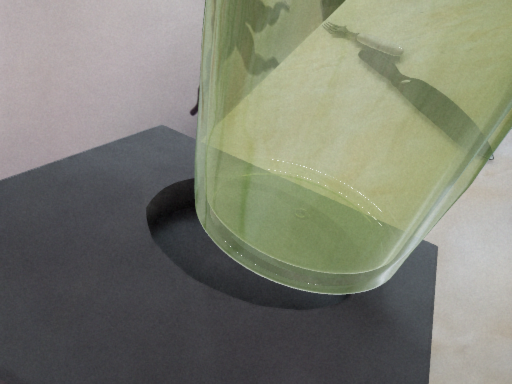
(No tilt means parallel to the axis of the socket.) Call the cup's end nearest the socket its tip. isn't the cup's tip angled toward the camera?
no

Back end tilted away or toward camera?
toward

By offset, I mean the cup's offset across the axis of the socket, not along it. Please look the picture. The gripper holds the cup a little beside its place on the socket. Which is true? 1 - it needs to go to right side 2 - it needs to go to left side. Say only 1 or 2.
2

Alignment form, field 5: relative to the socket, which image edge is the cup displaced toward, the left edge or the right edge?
Right edge

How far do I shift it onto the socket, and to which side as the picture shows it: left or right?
10.1 mm to the left
